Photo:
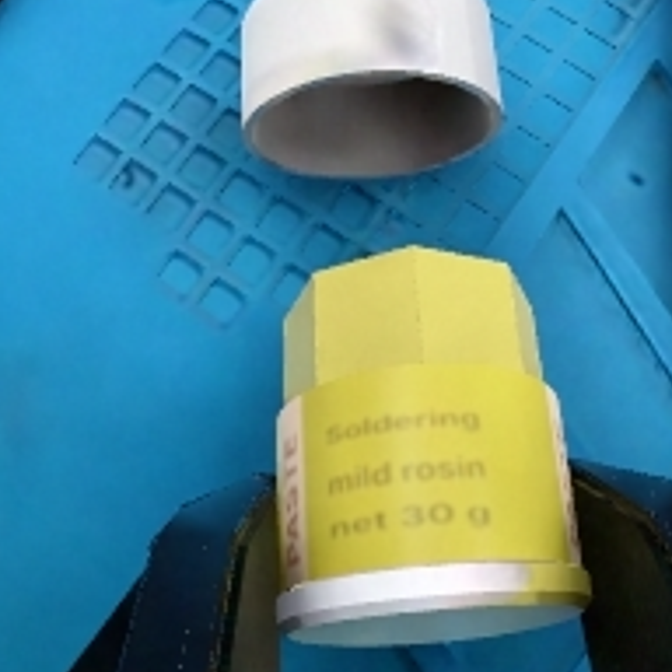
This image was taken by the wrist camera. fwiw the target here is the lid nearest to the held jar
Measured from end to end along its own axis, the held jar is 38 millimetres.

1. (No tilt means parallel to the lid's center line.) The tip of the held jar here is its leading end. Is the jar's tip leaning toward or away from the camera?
It's leaning away from the camera.

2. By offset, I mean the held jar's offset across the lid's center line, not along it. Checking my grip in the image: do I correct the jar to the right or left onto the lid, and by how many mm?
Left, 3 mm
